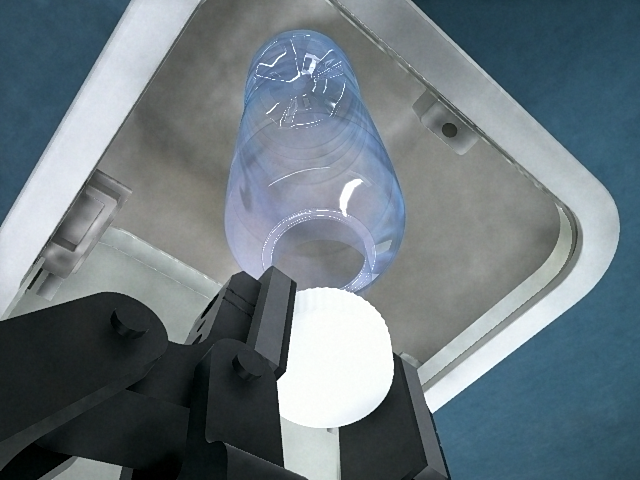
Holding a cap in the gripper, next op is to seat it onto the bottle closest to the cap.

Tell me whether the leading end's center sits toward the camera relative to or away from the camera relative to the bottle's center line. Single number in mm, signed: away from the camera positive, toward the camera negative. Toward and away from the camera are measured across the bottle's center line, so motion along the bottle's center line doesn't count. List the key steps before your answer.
Leading end at (323, 346), bottle at (319, 259)
Gap along the axis ≈ 23.9 mm
Pushed straight on, it lands at (317, 284)
Its miss has a component of 24.6 px away from the camera
Scale that way ≈ 2.97 px/mm
Offset = 24.6 / 2.97 = 8.3 mm
=> 8.3
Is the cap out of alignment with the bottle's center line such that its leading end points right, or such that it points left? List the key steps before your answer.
Leading end at (323, 346)
10 mm back along its center line: (323, 371)
If it were straight, that would be at (326, 378)
The difference has a component of 2.6 px left
At about 4.54 px/mm, that's 2.6 / 4.54 = 0.6 mm
Its back end leans asin(0.6 / 10) = 3° that way, so its leading end points right
=> Right
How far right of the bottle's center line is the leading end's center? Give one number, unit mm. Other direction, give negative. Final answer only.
-1.2
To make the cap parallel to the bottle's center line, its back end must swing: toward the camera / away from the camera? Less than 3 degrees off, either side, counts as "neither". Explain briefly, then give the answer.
Leading end at (323, 346)
10 mm back along its center line: (323, 371)
If it were straight, that would be at (326, 378)
The difference has a component of 6.0 px toward the camera
At about 3.18 px/mm, that's 6.0 / 3.18 = 1.9 mm
Its back end leans asin(1.9 / 10) = 11° that way, so its leading end points away from the camera
=> Away
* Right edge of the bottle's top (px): (377, 253)
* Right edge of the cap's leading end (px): (390, 341)
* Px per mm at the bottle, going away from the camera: 3.1
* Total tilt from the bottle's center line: 11 degrees
